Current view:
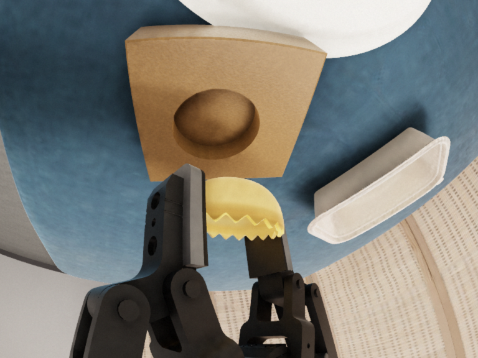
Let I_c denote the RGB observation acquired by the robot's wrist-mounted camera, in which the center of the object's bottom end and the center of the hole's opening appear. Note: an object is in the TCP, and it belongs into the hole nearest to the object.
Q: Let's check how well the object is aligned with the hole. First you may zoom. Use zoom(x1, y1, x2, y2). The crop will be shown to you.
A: zoom(90, 20, 360, 290)
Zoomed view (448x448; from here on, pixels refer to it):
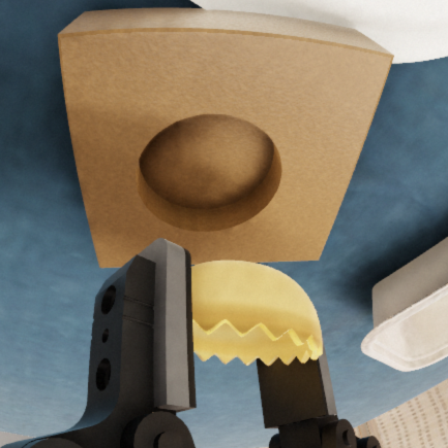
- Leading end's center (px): [237, 276]
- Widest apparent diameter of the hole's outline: 147 px
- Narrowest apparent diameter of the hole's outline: 116 px
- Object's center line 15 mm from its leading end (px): [233, 329]
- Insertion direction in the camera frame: [-0.15, -0.76, 0.63]
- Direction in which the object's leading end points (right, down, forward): [0.07, -0.91, 0.40]
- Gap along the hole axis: 37.1 mm
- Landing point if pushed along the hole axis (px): [223, 193]
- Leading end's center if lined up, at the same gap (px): [221, 263]

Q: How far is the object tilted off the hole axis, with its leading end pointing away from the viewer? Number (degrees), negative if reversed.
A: -16

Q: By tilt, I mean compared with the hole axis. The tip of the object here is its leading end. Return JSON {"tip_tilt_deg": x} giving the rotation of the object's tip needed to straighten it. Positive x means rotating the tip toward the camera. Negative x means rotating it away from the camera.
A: {"tip_tilt_deg": -16}

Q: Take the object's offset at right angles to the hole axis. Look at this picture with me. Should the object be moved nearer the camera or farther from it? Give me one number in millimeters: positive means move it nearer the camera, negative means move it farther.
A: +6.8 mm

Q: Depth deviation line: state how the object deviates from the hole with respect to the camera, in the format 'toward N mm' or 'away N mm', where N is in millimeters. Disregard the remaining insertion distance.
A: away 6.8 mm

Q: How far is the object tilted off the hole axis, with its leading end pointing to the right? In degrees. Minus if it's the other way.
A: 13

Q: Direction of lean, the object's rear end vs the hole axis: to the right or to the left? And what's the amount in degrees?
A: Left, 13°
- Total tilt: 20°
